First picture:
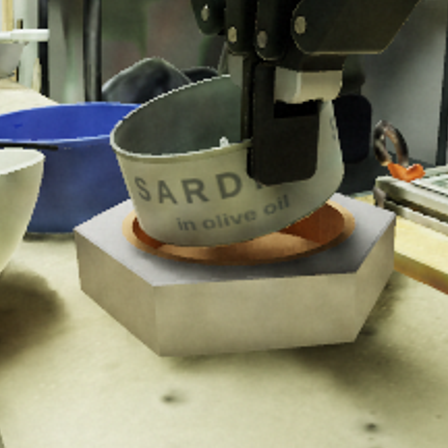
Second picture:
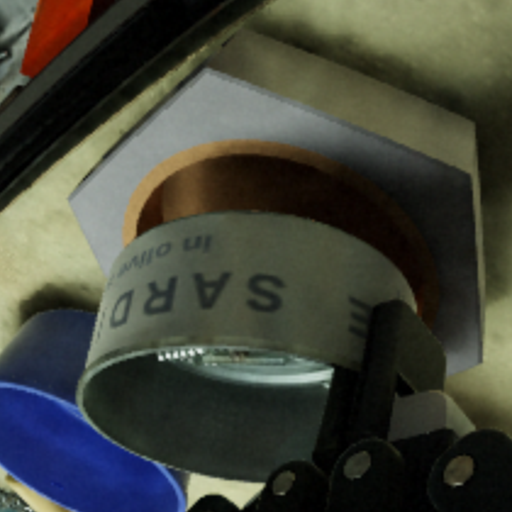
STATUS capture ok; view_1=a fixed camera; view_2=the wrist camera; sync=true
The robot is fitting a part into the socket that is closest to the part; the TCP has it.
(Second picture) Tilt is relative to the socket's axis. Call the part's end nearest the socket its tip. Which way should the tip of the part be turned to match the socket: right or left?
Right
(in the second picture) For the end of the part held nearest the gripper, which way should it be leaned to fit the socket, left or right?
left
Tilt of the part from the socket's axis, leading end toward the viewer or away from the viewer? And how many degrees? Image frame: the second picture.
8° toward
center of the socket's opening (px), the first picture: (238, 219)
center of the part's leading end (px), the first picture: (240, 191)
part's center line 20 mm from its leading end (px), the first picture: (228, 144)
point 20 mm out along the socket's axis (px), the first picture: (238, 169)
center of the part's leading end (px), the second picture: (260, 308)
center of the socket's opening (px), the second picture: (273, 283)
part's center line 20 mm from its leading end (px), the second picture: (253, 375)
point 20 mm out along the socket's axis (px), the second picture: (252, 335)
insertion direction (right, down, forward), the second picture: [0.21, -0.66, 0.72]
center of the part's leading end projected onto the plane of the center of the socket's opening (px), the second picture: (271, 280)
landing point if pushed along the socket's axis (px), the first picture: (240, 219)
